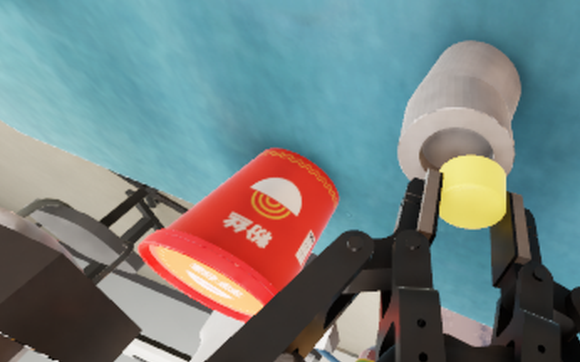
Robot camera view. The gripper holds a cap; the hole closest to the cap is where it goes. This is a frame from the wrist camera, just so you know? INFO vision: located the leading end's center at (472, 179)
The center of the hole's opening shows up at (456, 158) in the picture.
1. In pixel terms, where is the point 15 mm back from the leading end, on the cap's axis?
(470, 205)
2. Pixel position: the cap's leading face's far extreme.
(471, 200)
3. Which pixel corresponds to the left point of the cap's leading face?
(438, 177)
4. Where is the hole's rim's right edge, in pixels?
(493, 157)
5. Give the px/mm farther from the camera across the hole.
1.6
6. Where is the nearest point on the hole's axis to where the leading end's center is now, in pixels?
(455, 182)
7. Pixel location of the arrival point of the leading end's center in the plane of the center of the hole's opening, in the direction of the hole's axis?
(471, 154)
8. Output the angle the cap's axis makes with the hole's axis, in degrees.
6.3°
